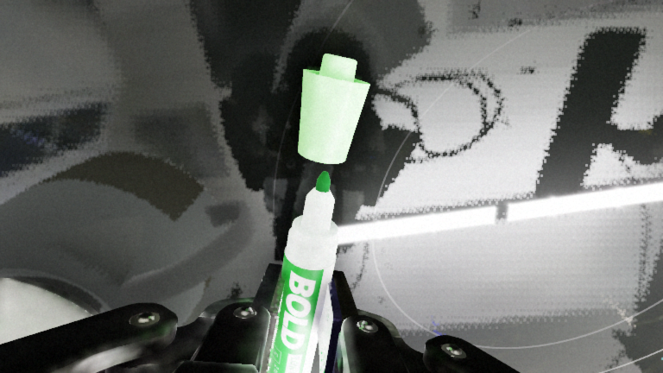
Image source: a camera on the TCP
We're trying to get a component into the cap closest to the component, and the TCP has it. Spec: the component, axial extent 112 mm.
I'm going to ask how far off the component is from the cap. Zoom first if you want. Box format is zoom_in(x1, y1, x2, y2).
zoom_in(280, 120, 410, 250)
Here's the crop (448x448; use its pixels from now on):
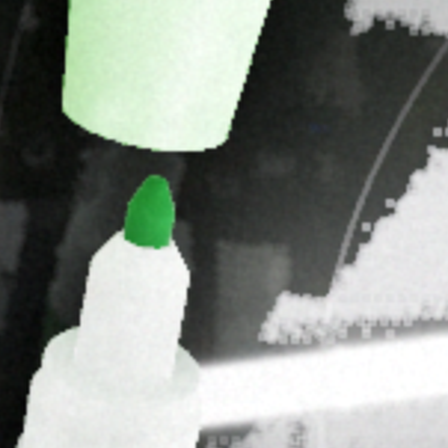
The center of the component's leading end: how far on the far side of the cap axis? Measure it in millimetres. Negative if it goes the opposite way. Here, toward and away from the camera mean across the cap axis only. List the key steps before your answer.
Leading end at [157, 177], cap at [145, 117]
Gap along the axis ≈ 3.9 mm
Pushed straight in, it lands at [165, 136]
Its miss has a component of 14.4 px nearer to the camera
Scale that way ≈ 3.75 px/mm
Offset = 14.4 / 3.75 = 3.8 mm
Final answer: -3.8
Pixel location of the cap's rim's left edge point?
[70, 102]
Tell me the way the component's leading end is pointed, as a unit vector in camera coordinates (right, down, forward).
[0.18, -0.91, -0.36]
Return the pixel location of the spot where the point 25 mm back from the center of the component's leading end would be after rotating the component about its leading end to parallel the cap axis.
[111, 403]
